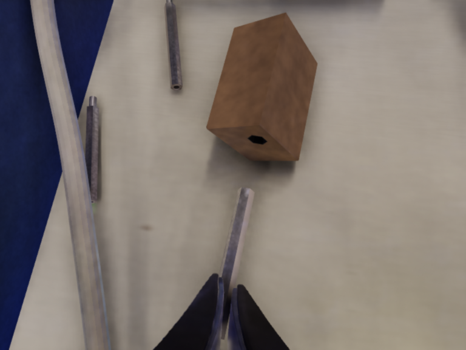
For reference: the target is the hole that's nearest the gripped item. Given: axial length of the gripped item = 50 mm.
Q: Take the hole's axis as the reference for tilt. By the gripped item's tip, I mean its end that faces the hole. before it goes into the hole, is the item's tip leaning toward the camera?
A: no
